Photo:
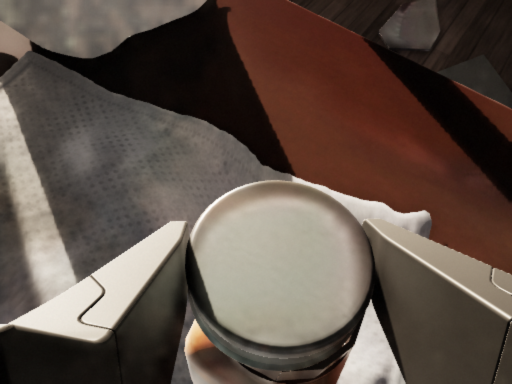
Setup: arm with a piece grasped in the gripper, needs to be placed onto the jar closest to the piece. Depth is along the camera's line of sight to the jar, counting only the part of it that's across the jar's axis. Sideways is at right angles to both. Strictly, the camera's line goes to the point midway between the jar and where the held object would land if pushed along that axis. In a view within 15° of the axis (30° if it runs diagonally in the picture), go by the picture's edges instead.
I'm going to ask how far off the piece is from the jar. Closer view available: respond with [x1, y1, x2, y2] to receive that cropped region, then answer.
[150, 70, 450, 370]
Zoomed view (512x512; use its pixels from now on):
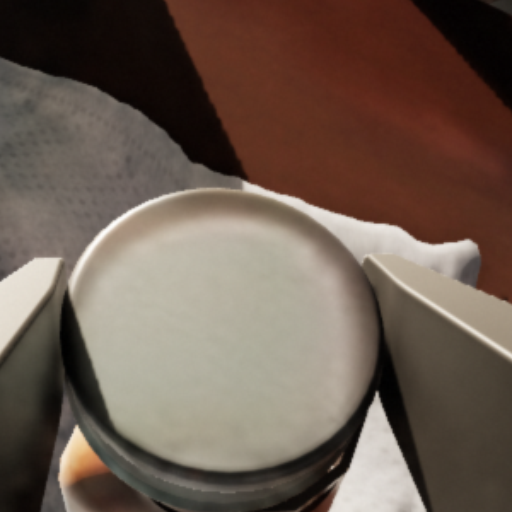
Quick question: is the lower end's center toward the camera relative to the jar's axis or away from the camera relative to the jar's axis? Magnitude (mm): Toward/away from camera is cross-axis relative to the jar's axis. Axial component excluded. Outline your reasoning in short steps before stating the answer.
Lower end at (215, 358), jar at (243, 383)
Gap along the axis ≈ 2.0 mm
Pushed straight on, it lands at (213, 364)
Its miss has a component of 5.1 px away from the camera
Scale that way ≈ 6.52 px/mm
Offset = 5.1 / 6.52 = 0.8 mm
So: away, 0.8 mm
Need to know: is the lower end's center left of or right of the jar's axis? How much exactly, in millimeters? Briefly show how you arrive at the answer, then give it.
Lower end at (215, 358), jar at (243, 383)
Gap along the axis ≈ 2.0 mm
Pushed straight on, it lands at (213, 364)
Its miss has a component of 35.1 px left
Scale that way ≈ 7.12 px/mm
Offset = 35.1 / 7.12 = 4.9 mm
So: left, 4.9 mm
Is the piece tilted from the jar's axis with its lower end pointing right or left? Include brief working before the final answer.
Lower end at (215, 358)
10 mm back along its center line: (221, 326)
If it were straight, that would be at (226, 327)
The difference has a component of 4.9 px left
At about 7.74 px/mm, that's 4.9 / 7.74 = 0.6 mm
Its top leans asin(0.6 / 10) = 3° that way, so its lower end points right
So: right
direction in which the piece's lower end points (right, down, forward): [-0.05, 0.57, 0.82]
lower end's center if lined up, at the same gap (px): (245, 377)
